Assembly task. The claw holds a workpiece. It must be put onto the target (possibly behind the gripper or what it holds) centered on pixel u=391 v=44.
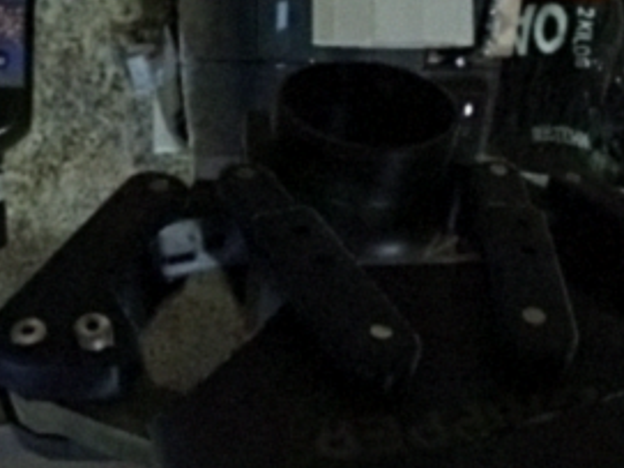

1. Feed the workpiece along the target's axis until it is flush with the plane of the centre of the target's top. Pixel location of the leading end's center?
(370, 43)

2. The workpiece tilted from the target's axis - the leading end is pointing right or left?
Right

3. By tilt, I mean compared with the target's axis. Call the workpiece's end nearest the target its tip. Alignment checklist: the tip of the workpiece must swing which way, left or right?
left

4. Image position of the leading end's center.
(370, 97)

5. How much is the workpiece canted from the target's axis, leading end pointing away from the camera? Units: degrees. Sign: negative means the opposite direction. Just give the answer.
-24.9

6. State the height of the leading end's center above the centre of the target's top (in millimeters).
13.4

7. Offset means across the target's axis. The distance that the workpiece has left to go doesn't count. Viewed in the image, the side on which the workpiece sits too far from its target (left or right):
Left
